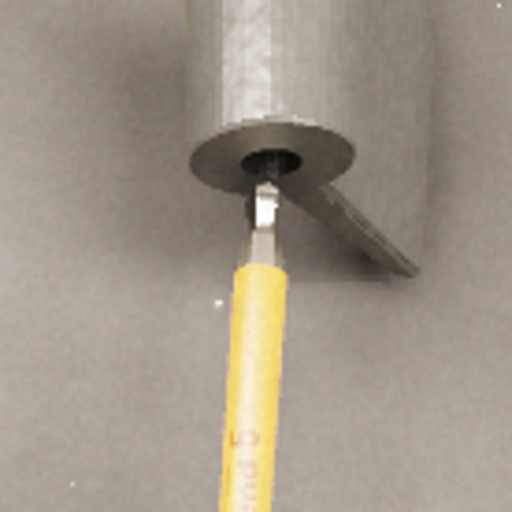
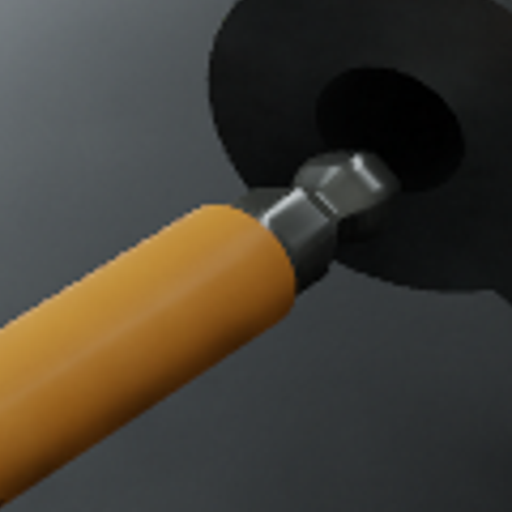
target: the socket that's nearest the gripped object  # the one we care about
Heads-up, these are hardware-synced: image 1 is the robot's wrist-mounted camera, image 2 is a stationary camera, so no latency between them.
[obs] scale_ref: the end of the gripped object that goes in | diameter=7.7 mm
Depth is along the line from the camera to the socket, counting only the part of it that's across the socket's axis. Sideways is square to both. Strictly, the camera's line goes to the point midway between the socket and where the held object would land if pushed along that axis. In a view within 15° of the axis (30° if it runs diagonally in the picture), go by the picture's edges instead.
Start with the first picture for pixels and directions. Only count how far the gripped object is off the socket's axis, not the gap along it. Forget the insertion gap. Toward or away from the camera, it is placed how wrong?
Too far away from the camera

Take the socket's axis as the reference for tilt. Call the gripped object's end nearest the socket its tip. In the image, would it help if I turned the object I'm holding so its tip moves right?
No

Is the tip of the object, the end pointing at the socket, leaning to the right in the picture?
Yes

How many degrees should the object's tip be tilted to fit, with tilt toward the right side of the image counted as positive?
-4°

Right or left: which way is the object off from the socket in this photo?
It's off to the left.

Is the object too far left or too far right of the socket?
left

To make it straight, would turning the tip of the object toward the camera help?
Yes

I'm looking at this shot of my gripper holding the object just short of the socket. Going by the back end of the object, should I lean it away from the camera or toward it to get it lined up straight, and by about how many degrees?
Away from the camera, 8°

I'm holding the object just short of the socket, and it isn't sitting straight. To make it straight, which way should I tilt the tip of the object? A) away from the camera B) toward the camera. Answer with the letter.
B
